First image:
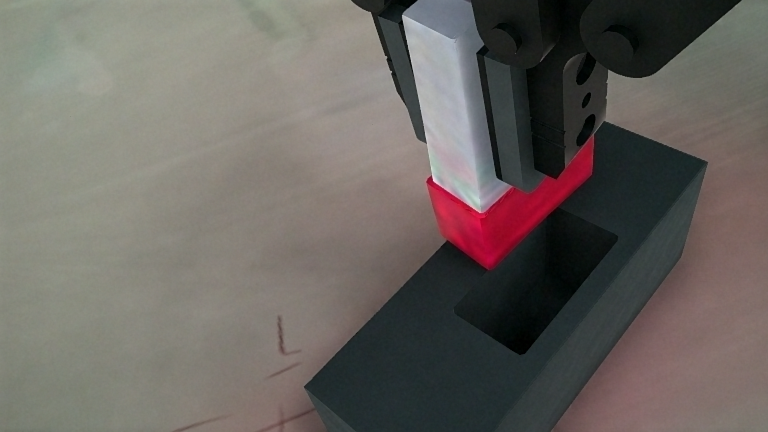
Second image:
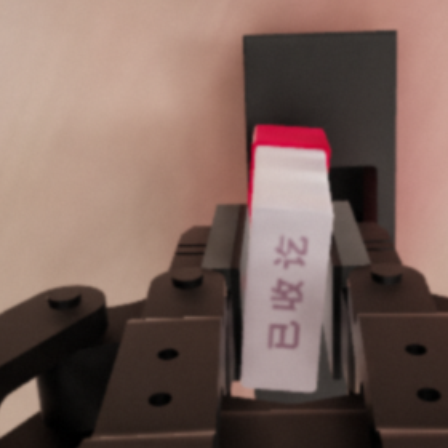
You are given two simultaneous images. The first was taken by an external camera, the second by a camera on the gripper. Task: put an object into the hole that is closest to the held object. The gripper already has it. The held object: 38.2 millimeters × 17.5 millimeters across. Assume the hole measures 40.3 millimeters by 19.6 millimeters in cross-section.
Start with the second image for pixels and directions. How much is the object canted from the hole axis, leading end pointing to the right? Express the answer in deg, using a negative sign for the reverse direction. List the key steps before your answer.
Leading end at (283, 198)
50 mm back along its center line: (285, 272)
If it were straight, that would be at (286, 252)
The difference has a component of 0.9 px to the left
At about 5.32 px/mm, that's 0.9 / 5.32 = 0.2 mm
Its rear end leans asin(0.2 / 50) = 0° that way
So: 0
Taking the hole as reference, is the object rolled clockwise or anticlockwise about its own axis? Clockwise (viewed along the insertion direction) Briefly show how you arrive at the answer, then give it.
Across its leading end, its midline runs from (249, 196) to (317, 201)
Matched to the hole, that would run from (249, 199) to (317, 198)
So it's rolled about 6° clockwise
So: clockwise
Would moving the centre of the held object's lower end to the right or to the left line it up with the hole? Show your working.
Leading end at (283, 198), hole at (339, 241)
Gap along the axis ≈ 3.4 mm
Pushed straight in, it lands at (282, 196)
Its miss has a component of 57.4 px to the left
Scale that way ≈ 3.82 px/mm
Offset = 57.4 / 3.82 = 15.0 mm
So: right
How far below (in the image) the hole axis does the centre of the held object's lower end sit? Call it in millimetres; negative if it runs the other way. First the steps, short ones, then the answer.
Leading end at (283, 198), hole at (339, 241)
Gap along the axis ≈ 3.4 mm
Pushed straight in, it lands at (282, 196)
Its miss has a component of 45.3 px toward the top of the picture
Scale that way ≈ 3.72 px/mm
Offset = 45.3 / 3.72 = 12.2 mm
So: -12.2
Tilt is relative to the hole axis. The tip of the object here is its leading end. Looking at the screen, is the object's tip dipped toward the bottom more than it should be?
No
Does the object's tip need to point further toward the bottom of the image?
Yes
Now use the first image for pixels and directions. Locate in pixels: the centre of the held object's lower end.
(516, 203)
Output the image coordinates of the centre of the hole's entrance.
(537, 273)
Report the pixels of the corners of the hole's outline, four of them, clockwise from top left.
(549, 202), (620, 237), (522, 357), (450, 310)
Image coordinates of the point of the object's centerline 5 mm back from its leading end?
(515, 190)
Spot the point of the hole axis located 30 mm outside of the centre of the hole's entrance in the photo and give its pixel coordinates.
(538, 185)
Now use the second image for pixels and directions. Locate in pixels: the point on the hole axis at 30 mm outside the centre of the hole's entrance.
(351, 276)
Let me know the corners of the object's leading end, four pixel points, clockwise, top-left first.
(254, 123), (324, 128), (309, 270), (243, 265)
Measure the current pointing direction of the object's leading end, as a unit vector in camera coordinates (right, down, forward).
[0.03, -0.27, 0.96]
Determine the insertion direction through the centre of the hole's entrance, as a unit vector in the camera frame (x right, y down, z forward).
[0.02, -0.19, 0.98]
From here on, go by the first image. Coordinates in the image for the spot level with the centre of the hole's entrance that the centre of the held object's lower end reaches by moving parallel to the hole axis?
(516, 212)
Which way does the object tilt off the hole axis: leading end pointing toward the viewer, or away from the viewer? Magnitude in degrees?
away, 4°
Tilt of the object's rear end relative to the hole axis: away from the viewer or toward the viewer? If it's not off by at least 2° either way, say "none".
toward
